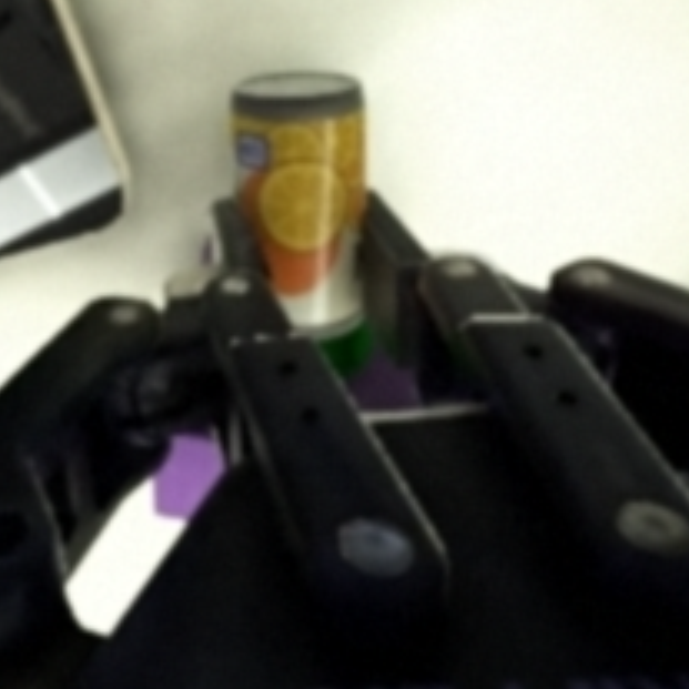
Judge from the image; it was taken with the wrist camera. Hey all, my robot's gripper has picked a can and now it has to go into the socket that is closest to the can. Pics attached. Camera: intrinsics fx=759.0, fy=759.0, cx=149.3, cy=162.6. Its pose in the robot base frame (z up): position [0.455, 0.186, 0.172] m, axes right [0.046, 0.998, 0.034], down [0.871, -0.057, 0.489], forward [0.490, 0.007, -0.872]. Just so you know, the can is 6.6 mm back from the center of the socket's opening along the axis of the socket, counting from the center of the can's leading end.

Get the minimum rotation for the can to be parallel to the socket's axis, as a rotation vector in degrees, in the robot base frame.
[0, 13, -1]
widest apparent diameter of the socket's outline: 130 px
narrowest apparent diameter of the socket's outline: 86 px
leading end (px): (300, 310)
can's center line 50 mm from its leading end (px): (296, 87)
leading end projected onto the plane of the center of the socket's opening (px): (299, 333)
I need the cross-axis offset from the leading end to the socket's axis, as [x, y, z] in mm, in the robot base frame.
[0.0, -0.1, -0.2]
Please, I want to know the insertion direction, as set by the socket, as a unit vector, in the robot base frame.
[1.00, 0.00, 0.00]
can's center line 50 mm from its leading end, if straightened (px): (314, 105)
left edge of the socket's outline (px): (235, 326)
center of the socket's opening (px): (298, 332)
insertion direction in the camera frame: [0.05, 0.87, 0.49]
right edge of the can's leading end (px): (364, 312)
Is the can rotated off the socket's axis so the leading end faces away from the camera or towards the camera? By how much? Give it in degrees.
towards, 12°
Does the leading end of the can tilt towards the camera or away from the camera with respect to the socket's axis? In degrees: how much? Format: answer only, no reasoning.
towards, 12°
